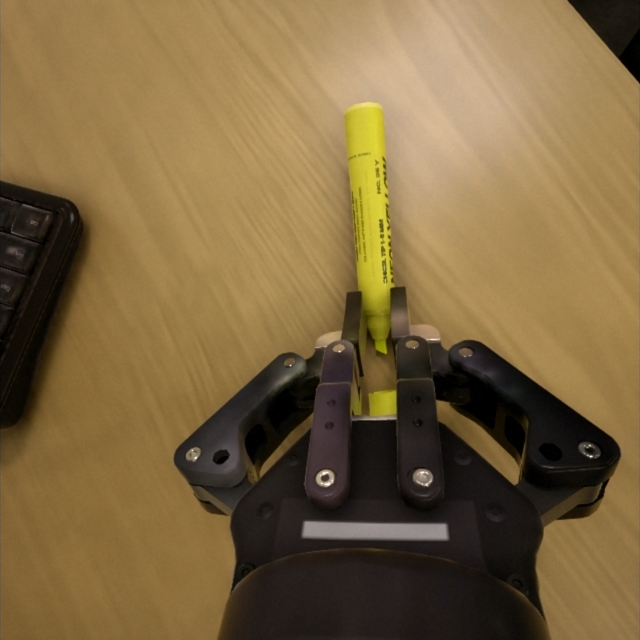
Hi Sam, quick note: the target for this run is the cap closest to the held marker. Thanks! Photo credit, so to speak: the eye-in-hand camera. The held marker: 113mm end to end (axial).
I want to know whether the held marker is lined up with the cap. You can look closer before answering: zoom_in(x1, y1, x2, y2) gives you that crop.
zoom_in(350, 270, 480, 400)
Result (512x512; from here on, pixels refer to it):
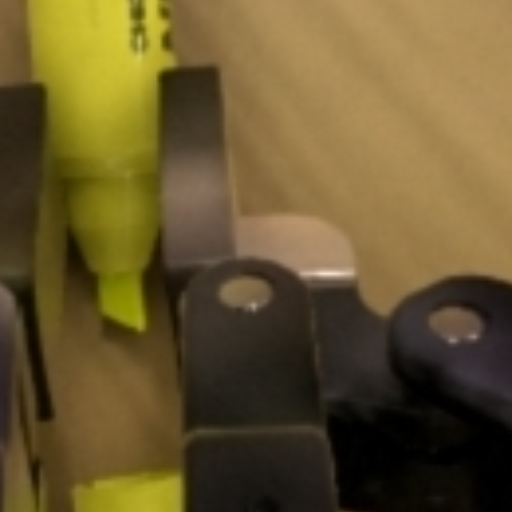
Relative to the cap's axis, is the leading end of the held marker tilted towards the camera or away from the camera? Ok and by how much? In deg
away, 12°
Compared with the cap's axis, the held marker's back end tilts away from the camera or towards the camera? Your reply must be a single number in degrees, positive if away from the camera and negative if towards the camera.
-12
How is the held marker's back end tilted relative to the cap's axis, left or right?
right
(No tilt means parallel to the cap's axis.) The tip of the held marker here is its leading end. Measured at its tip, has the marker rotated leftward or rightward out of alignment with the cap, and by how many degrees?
Leftward, 5°
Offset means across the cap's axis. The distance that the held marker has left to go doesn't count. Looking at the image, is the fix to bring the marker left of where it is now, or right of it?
The fix is to bring it left.
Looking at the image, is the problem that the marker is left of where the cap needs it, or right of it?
It's right of it.
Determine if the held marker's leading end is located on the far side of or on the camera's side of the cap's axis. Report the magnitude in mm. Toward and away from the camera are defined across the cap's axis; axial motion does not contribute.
Can't tell exactly from this view: somewhere between 15.0 mm to the camera's side and 11.0 mm to the far side. A closer look or another angle would help.
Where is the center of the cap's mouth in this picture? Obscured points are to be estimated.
(134, 479)
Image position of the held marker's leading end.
(130, 329)
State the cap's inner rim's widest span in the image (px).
111 px
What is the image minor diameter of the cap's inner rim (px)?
8 px
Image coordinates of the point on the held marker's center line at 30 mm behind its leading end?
(112, 84)
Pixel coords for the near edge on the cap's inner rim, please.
(135, 484)
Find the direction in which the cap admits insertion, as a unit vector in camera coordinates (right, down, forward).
[0.14, 0.98, -0.12]
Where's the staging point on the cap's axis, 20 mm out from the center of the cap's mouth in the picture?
(107, 311)
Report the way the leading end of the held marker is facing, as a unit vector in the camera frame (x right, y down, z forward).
[0.09, 0.99, 0.11]
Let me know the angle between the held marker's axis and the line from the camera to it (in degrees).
79°
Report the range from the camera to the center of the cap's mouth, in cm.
20.1 cm
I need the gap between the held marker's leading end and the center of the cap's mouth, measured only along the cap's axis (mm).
17.6 mm
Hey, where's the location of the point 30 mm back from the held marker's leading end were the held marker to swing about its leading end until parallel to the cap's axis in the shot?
(91, 89)
